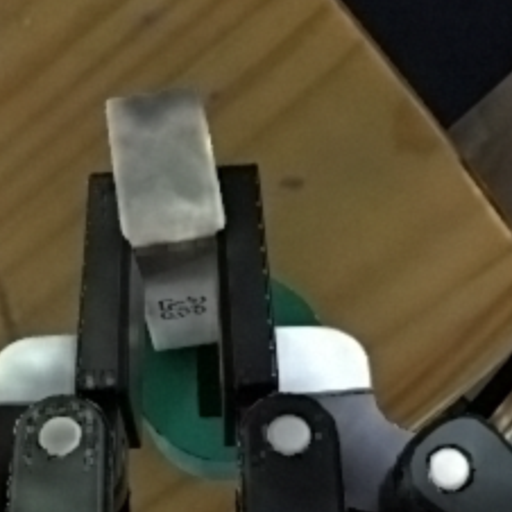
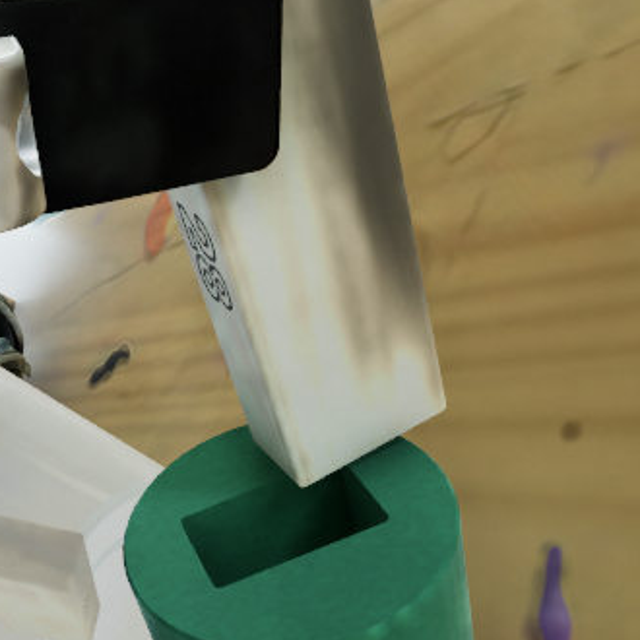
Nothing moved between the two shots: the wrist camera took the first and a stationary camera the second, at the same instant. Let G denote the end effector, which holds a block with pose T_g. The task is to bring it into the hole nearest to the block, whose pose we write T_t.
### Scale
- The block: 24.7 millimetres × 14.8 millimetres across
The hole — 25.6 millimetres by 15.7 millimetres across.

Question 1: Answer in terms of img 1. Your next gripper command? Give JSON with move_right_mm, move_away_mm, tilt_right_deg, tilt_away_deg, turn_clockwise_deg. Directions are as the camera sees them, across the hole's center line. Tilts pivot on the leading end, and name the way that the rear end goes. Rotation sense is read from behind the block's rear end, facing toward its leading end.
{"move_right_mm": 12.3, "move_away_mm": -15.5, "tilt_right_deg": 0, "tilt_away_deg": 3, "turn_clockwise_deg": 7}

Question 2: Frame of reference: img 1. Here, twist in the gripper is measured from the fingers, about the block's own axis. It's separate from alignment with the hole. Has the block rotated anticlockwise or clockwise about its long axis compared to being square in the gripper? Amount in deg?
Anticlockwise, 7.1°
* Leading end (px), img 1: (179, 297)
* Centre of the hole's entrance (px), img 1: (230, 362)
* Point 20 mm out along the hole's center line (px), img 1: (234, 340)
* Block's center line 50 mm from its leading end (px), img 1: (170, 222)
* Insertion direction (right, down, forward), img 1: [0.08, 0.50, 0.86]
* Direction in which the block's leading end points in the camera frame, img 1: [0.08, 0.45, 0.89]
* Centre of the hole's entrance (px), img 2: (279, 519)
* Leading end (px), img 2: (347, 426)
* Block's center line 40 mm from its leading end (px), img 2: (284, 196)
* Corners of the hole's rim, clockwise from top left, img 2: (178, 519), (338, 454), (392, 519), (215, 590)
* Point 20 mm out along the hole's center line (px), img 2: (251, 412)
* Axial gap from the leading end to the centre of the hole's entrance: 1.3 mm
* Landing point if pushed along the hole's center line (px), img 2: (348, 433)
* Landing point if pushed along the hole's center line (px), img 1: (179, 298)

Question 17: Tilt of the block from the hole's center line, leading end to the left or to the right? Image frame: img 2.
Right

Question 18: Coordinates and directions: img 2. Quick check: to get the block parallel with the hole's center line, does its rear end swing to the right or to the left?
Right
